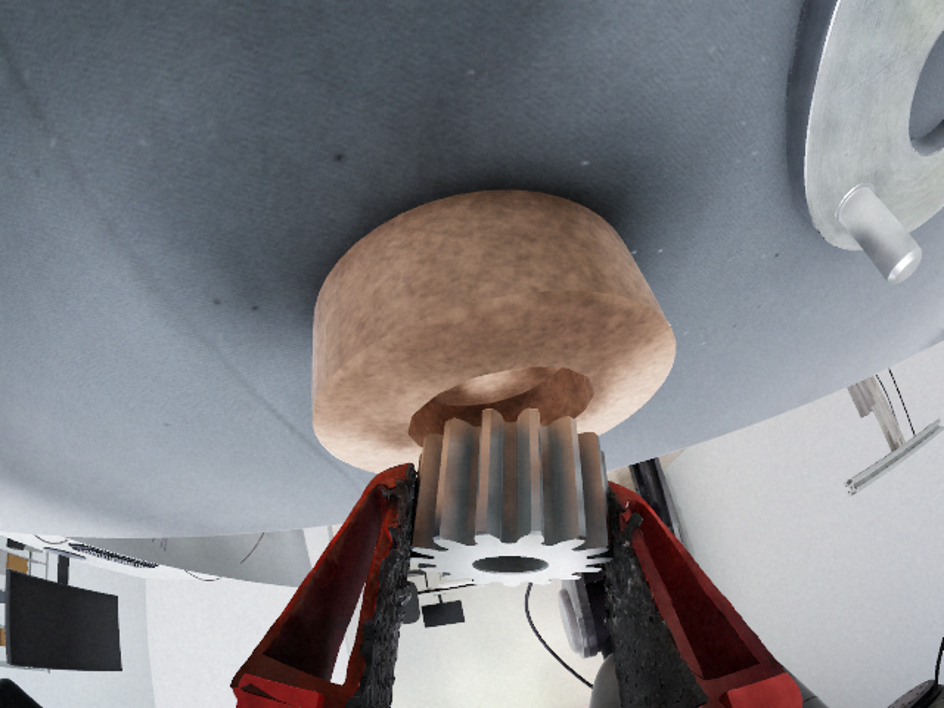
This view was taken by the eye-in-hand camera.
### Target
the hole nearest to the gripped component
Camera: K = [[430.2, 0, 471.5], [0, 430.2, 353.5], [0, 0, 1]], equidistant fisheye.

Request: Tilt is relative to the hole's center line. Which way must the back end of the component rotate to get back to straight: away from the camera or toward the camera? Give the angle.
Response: Away from the camera, 12°
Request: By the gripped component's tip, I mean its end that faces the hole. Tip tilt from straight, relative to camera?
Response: 12° away from the camera.
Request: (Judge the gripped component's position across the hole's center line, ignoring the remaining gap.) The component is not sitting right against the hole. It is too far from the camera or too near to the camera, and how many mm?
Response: Too far from the camera, by 2.4 mm.
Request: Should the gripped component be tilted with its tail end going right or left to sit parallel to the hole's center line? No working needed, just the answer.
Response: right
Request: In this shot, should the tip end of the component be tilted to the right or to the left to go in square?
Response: It should be tilted to the left.
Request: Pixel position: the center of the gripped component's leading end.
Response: [511, 459]
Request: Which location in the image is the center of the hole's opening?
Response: [503, 418]
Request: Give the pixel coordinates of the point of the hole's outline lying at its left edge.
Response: [411, 439]
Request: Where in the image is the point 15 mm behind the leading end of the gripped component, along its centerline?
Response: [511, 519]
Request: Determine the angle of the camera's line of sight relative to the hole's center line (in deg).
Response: 67
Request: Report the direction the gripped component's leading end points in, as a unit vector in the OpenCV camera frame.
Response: [0.06, -0.73, 0.68]
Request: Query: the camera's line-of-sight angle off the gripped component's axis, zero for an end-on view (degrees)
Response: 61
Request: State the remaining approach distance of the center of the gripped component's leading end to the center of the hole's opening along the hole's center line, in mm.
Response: 9.6 mm
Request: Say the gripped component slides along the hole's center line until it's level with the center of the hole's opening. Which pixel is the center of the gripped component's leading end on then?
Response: [502, 422]
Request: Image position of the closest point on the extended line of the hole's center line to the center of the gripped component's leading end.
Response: [512, 456]
